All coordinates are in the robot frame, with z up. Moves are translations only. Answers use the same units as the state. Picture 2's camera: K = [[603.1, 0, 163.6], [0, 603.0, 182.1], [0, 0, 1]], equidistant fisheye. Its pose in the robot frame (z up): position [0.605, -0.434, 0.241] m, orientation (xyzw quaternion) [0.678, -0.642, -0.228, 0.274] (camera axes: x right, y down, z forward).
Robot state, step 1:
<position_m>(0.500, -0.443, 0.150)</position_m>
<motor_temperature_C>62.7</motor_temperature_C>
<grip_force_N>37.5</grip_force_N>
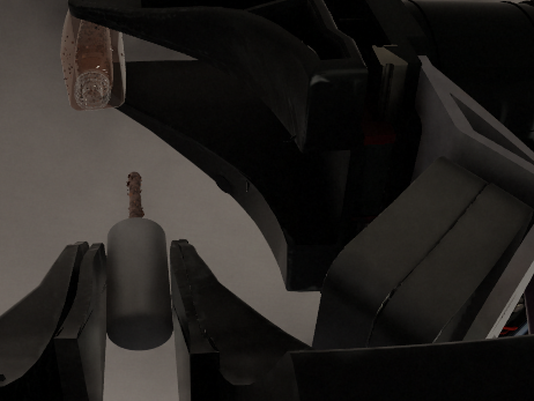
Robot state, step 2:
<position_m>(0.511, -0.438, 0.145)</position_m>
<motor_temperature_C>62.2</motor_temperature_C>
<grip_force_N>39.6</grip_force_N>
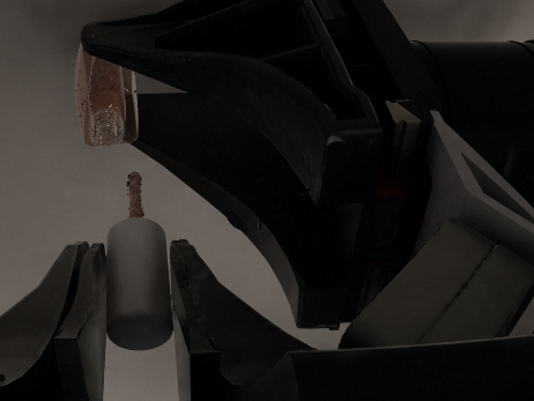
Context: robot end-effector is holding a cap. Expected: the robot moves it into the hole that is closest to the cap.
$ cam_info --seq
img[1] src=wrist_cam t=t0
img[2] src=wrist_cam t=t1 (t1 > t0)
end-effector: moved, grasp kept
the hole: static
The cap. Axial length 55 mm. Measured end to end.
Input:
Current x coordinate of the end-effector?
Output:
0.511 m

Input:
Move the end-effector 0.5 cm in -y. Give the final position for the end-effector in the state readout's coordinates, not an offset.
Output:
(0.511, -0.443, 0.145)
